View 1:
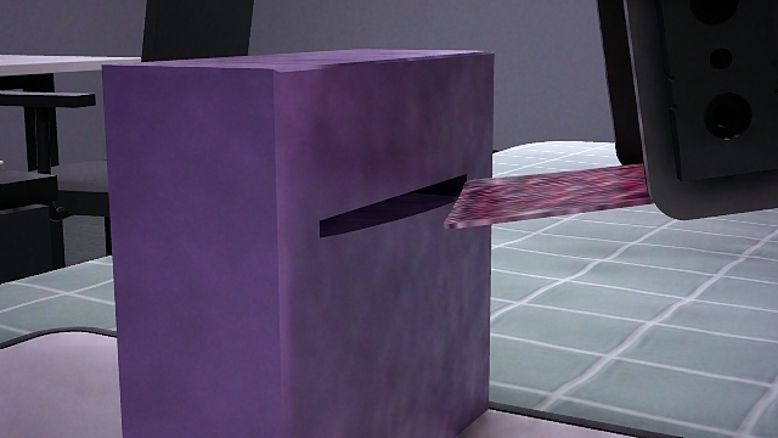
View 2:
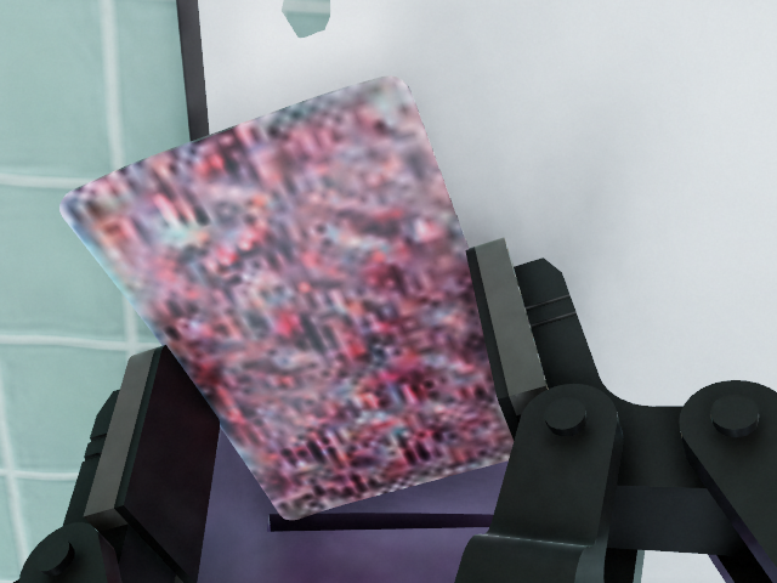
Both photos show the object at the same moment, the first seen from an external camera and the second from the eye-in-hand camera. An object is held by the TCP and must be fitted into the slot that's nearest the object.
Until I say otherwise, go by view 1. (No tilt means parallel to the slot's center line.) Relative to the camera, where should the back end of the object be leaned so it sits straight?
Toward the camera
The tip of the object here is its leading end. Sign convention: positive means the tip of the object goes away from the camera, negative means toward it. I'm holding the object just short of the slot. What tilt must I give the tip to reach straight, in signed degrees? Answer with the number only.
19
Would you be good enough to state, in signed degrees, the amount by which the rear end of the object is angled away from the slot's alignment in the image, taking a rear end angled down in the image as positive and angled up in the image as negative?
-12°
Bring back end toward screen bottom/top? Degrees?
Toward screen bottom, 12°
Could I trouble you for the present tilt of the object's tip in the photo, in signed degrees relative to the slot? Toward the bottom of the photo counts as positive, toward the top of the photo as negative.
+12°
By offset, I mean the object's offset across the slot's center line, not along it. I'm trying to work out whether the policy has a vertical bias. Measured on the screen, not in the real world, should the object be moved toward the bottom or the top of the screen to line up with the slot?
Bottom
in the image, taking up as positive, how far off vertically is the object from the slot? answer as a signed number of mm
+1.5 mm
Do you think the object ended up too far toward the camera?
Yes
